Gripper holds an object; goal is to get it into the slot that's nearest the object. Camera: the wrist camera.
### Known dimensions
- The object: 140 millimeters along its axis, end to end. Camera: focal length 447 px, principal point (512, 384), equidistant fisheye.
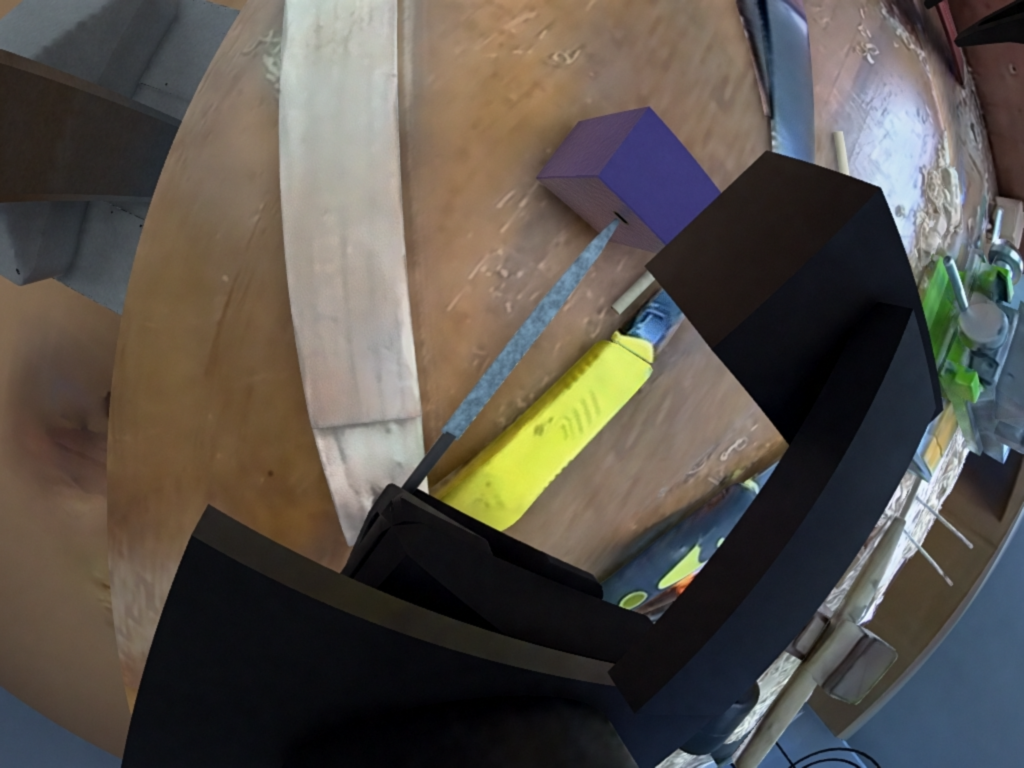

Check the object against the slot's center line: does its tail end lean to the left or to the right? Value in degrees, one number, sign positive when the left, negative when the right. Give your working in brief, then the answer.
Leading end at (617, 219)
50 mm back along its center line: (518, 346)
If it were straight, that would be at (525, 351)
The difference has a component of 9.0 px to the left
At about 3.3 px/mm, that's 9.0 / 3.3 = 2.7 mm
Its tail end leans asin(2.7 / 50) = 3° that way, so its leading end points to the right
=> 3
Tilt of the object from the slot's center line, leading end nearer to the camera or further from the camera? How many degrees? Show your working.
If it were straight, the object would be seen about 74° from end-on
It's seen about 72° from end-on
Its tail end leans 74 - 72 = 2° nearer to the camera, so its leading end points further from the camera
=> further, 2 degrees
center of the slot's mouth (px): (621, 217)
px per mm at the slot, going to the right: 3.3
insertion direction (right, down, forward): [0.57, -0.81, -0.15]
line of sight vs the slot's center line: 73 degrees
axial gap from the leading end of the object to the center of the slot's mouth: 1.1 mm
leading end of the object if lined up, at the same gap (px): (619, 220)
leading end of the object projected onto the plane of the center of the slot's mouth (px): (619, 217)
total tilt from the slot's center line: 4 degrees
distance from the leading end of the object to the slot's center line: 0.5 mm
